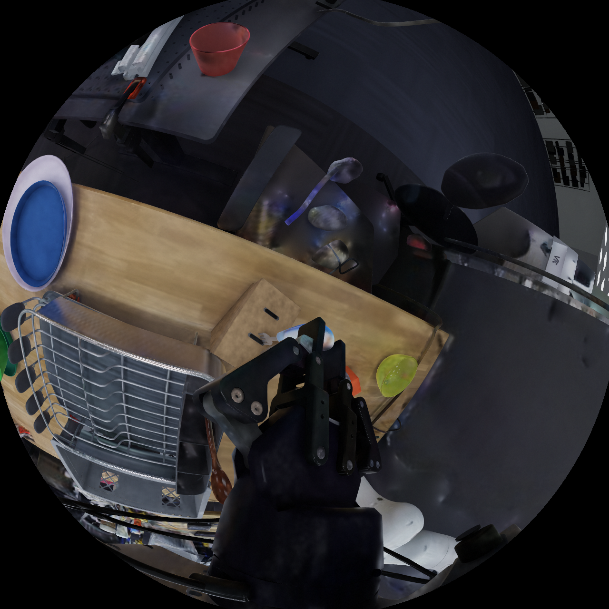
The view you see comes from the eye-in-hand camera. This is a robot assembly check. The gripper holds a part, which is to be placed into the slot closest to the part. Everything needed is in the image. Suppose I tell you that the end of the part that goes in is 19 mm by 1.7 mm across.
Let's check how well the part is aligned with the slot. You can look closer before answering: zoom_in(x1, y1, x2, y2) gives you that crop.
zoom_in(220, 290, 320, 390)
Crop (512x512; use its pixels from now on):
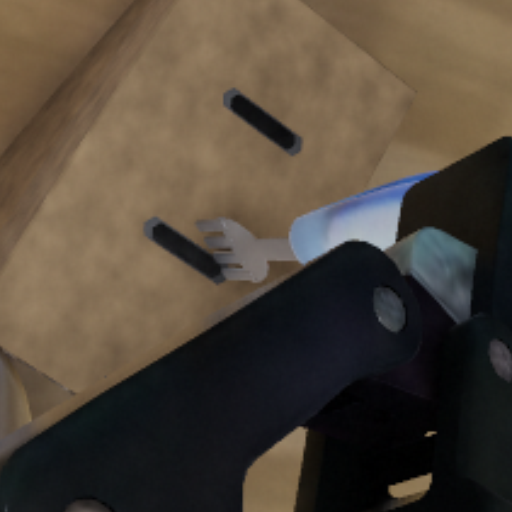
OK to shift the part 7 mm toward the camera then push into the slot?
Not yet. Roll the part 27 deg counterclockwise, as seen from its back end. Then make that move, and guide it straight in.
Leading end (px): (212, 249)
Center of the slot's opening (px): (186, 250)
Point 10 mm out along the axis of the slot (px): (199, 250)
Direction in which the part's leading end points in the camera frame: [-0.54, 0.15, 0.83]
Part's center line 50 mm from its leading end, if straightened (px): (290, 249)
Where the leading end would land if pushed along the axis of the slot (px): (210, 249)
